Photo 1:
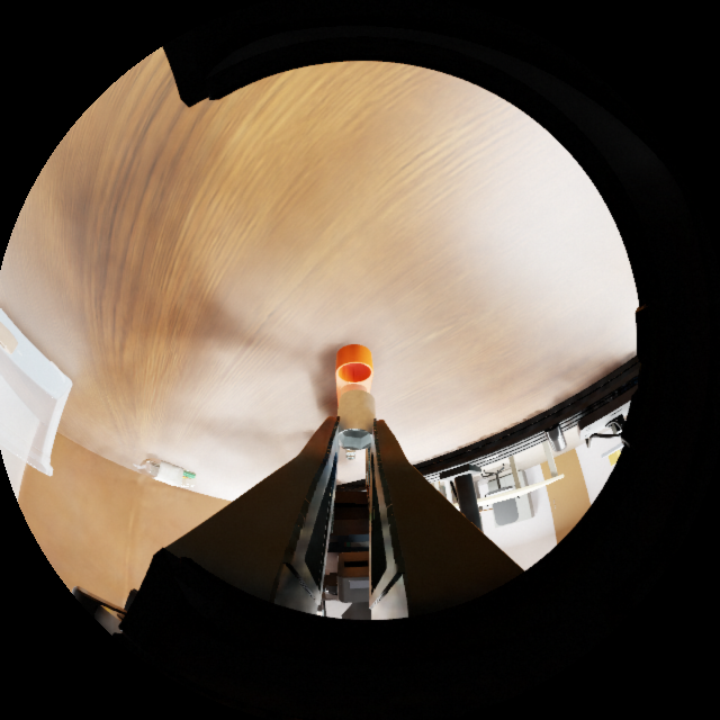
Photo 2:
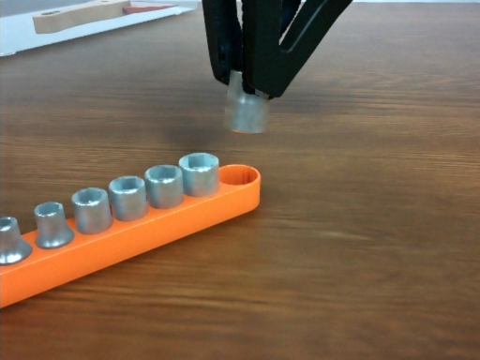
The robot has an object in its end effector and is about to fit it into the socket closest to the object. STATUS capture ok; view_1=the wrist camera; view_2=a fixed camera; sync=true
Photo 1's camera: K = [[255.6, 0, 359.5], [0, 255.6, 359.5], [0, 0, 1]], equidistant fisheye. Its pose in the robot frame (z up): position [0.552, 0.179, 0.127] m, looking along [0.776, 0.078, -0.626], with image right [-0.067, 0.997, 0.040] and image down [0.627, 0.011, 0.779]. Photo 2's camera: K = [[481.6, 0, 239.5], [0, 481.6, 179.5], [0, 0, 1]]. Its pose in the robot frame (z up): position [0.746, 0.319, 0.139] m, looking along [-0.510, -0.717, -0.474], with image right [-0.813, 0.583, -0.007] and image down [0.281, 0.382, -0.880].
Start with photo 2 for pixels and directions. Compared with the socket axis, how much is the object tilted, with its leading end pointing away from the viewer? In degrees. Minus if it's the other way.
-11
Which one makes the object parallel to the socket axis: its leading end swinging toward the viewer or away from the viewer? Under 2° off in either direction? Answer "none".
Away
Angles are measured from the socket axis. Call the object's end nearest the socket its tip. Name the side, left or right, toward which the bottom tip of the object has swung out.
left
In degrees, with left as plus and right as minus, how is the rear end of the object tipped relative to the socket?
-8°
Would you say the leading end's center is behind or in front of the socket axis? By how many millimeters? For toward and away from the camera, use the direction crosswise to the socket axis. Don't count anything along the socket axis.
Behind, 1.7 mm
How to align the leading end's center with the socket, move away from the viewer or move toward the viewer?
Toward
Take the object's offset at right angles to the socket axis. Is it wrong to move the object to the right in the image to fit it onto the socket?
Yes
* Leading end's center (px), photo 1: (357, 401)
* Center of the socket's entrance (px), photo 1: (354, 373)
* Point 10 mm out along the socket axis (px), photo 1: (355, 390)
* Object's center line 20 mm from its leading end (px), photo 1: (355, 439)
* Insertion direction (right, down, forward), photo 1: [-0.04, -0.78, 0.63]
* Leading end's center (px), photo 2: (244, 129)
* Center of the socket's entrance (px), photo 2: (236, 174)
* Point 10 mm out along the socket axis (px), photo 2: (236, 150)
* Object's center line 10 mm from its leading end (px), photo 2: (248, 102)
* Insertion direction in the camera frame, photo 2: [0.01, 0.88, 0.47]
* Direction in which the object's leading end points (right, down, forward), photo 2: [-0.14, 0.95, 0.29]
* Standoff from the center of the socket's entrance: 17.9 mm
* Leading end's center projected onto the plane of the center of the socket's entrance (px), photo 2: (244, 172)
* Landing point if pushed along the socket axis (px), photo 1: (355, 369)
